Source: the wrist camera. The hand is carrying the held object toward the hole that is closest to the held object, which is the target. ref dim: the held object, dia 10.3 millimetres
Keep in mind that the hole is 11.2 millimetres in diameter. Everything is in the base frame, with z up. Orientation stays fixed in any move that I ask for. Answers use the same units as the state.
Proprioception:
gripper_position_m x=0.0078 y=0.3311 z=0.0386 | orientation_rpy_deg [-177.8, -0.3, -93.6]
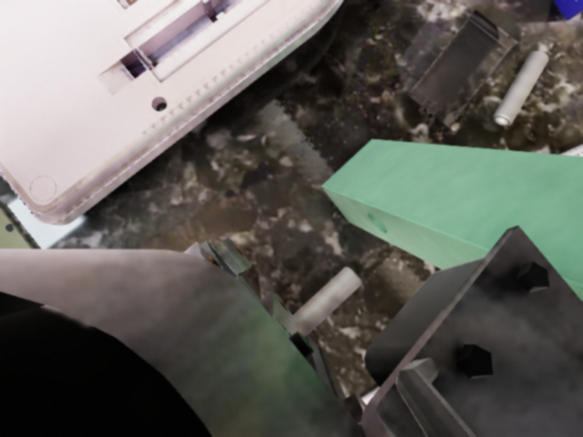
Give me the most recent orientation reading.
[-177.8, -0.3, -93.6]

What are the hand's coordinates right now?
x=0.0078 y=0.3311 z=0.0386
